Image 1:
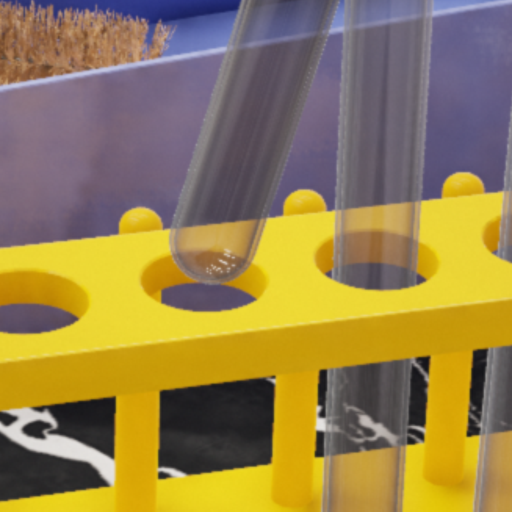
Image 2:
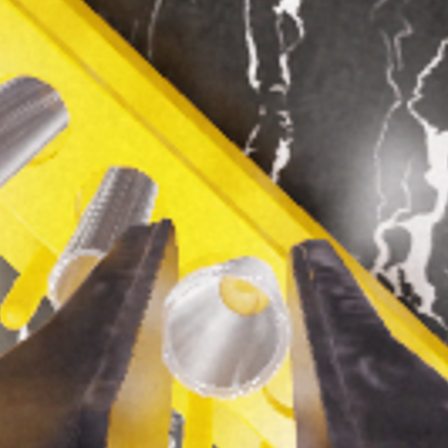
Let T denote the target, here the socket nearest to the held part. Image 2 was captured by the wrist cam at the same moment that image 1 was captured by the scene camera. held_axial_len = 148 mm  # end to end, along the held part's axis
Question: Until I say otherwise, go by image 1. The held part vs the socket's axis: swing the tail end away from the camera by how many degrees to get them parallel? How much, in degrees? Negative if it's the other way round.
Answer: 5.6

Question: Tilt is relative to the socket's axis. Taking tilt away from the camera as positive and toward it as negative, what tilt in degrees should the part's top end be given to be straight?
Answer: +5.6°

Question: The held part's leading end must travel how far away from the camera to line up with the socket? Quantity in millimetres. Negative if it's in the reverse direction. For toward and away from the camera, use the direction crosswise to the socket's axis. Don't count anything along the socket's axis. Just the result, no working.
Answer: 9.0

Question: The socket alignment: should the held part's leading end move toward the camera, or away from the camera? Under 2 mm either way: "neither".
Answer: away

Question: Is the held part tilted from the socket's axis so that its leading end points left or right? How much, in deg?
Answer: left, 13.4°

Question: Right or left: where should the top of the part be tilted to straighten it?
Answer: left
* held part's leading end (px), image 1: [202, 275]
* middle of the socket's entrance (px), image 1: [204, 279]
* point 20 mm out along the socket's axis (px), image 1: [207, 177]
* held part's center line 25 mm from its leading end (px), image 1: [240, 156]
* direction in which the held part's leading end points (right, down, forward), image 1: [-0.28, 0.82, 0.51]
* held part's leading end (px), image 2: [246, 286]
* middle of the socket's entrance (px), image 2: [214, 296]
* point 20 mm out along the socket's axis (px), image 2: [213, 321]
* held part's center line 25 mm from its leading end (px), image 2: [244, 290]
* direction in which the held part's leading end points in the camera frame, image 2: [0.00, 0.03, 1.00]
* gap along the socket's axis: 5.9 mm
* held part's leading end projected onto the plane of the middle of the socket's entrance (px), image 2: [246, 280]
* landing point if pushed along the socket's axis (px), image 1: [201, 304]
